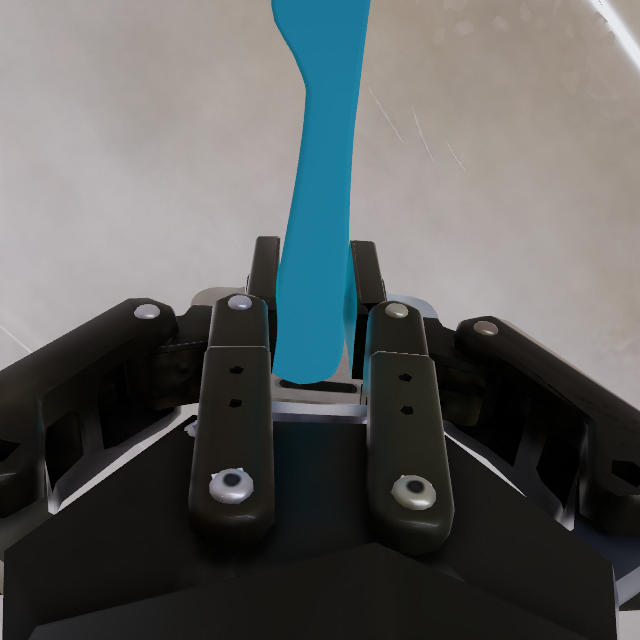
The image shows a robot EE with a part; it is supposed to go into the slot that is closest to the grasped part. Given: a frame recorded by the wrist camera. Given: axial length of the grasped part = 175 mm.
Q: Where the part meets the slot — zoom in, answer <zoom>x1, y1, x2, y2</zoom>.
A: <zoom>80, 90, 440, 450</zoom>
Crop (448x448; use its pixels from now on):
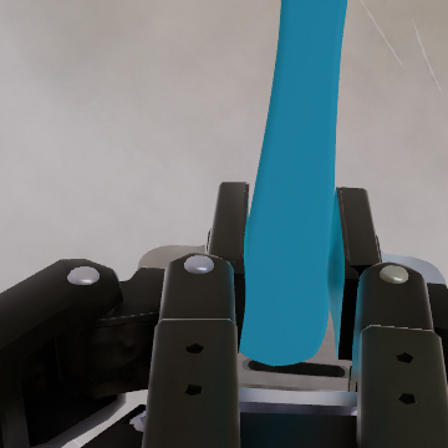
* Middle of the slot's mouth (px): (296, 368)
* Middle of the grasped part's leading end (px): (274, 360)
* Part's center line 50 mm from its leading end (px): (293, 184)
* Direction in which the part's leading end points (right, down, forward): [-0.10, 0.83, 0.55]
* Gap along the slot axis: 6.7 mm
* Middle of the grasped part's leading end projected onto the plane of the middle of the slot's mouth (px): (272, 384)
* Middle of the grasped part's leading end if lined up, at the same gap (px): (299, 345)
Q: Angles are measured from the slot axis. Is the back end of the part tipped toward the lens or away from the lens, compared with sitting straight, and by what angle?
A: Toward the lens, 14°
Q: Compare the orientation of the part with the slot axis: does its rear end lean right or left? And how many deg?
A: Right, 1 degree
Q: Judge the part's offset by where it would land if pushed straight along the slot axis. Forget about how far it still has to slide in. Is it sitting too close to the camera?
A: Yes
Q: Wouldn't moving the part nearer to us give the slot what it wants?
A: No
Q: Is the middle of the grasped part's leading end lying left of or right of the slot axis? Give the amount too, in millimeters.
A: Left, 6.0 mm
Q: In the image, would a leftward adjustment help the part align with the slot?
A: No
